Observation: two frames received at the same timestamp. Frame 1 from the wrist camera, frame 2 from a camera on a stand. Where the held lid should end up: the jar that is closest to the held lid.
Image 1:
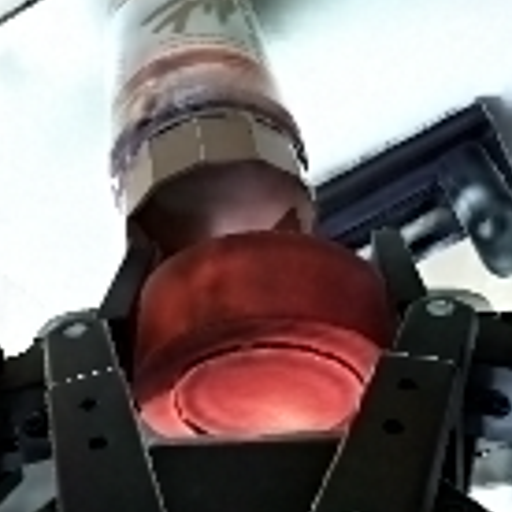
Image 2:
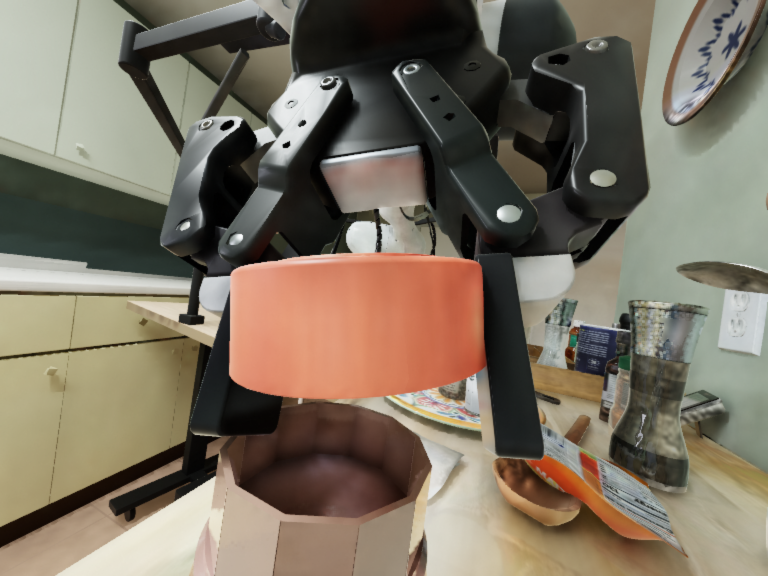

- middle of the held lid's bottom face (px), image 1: [264, 314]
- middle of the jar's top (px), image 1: [223, 235]
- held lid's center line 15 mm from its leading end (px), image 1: [266, 376]
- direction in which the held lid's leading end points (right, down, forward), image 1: [-0.01, -0.63, 0.78]
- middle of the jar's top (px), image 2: [332, 442]
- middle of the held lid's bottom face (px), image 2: [363, 353]
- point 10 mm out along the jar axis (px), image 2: [337, 402]
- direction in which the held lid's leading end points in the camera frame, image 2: [0.04, 1.00, -0.01]
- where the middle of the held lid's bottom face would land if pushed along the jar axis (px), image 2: [349, 453]
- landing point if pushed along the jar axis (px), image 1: [246, 238]
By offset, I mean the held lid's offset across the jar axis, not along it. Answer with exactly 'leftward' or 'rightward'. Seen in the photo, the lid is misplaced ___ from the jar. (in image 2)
rightward
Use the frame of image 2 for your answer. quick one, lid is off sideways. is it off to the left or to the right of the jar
to the right
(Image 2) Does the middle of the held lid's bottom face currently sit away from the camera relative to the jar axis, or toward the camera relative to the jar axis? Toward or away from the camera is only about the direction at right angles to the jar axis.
toward
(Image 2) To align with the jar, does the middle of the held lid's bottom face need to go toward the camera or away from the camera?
away
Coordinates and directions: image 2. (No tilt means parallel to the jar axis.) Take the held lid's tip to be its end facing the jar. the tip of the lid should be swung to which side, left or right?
left
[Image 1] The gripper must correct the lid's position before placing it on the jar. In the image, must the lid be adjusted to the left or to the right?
To the left
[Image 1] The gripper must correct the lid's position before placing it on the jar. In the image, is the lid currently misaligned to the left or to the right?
To the right
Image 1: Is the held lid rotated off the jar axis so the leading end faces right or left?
right
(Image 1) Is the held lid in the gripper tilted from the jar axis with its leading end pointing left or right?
right
